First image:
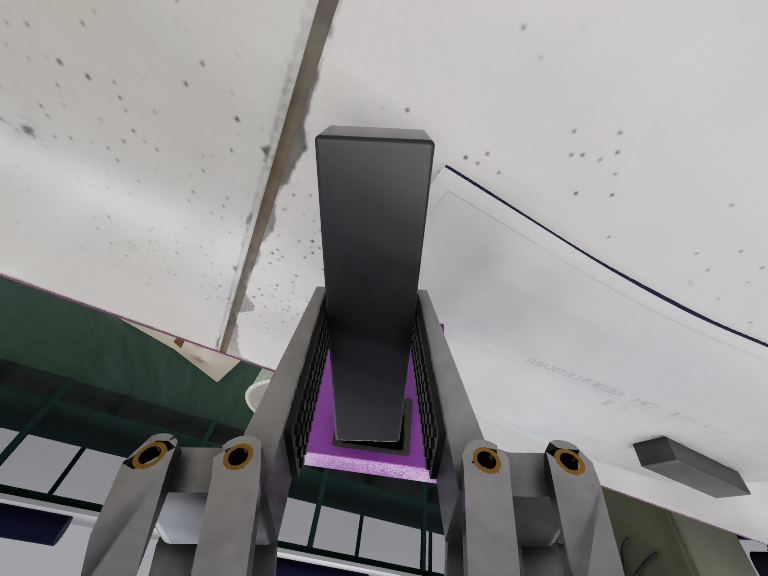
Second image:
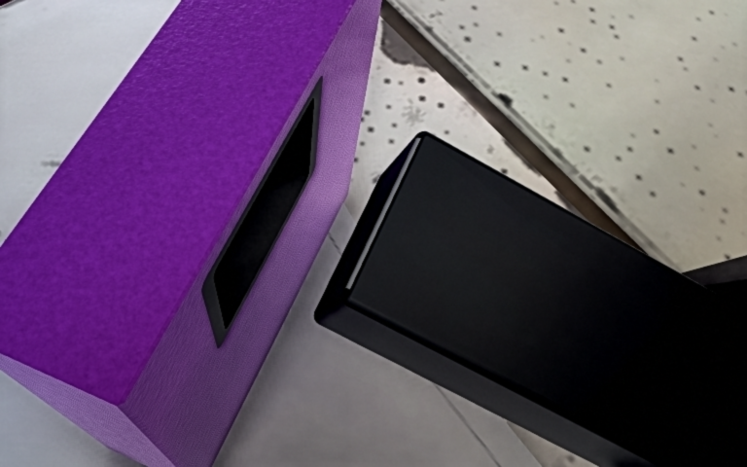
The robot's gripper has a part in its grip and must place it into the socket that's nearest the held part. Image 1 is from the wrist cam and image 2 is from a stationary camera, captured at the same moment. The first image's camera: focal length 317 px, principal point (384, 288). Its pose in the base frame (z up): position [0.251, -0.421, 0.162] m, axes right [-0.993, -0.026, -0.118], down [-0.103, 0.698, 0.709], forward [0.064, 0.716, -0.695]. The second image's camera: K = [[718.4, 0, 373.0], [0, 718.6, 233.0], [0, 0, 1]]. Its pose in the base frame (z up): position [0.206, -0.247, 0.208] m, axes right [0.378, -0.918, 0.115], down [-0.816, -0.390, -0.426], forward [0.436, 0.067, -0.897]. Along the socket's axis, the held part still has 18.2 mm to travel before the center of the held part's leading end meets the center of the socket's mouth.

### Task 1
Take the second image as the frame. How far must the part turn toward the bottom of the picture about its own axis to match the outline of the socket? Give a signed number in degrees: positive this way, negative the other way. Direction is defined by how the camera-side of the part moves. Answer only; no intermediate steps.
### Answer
-6
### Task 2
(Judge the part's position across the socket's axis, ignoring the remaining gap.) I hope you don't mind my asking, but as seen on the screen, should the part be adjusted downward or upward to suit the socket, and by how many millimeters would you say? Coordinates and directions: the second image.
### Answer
Downward, 5.2 mm
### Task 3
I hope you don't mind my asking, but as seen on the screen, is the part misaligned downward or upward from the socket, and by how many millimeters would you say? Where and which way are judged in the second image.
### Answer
Upward, 5.2 mm
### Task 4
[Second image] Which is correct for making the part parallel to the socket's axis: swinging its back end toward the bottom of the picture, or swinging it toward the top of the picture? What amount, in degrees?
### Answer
up, 5°
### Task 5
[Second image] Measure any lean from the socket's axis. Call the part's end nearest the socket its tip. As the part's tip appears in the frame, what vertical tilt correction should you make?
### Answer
Tip tilted down
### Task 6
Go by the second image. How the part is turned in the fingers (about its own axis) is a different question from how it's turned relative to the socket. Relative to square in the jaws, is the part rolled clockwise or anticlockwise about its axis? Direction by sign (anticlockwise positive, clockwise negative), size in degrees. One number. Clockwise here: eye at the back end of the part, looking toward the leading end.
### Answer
-1
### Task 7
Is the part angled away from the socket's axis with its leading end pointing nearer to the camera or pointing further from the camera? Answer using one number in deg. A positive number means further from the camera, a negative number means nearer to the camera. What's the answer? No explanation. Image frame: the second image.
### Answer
-12
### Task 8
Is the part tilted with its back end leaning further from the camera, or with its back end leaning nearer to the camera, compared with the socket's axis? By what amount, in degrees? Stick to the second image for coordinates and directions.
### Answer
further, 12°
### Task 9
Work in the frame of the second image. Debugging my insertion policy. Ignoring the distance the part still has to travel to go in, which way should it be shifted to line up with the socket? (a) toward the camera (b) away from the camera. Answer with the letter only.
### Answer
b
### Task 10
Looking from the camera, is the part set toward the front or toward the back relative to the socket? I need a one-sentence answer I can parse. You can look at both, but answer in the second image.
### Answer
It is set toward the front.
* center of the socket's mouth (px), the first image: (374, 421)
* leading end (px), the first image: (368, 420)
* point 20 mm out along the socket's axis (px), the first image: (374, 407)
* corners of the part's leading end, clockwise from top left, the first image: (341, 401), (398, 403), (399, 442), (335, 440)
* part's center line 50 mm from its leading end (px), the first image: (370, 359)
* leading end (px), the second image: (363, 227)
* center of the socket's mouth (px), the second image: (268, 217)
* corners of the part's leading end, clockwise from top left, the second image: (422, 125), (339, 299), (309, 320), (381, 172)
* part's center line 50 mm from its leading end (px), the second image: (589, 347)
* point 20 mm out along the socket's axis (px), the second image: (363, 257)
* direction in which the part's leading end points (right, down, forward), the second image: [-0.87, -0.47, -0.13]
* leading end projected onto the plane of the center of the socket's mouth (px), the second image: (273, 189)
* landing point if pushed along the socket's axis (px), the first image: (368, 432)
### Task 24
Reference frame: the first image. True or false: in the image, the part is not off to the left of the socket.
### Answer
False
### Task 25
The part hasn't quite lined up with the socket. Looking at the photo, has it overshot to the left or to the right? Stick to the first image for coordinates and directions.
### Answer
It has overshot to the left.
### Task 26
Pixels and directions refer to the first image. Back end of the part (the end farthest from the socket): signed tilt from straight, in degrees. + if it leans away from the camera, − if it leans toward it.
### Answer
12°
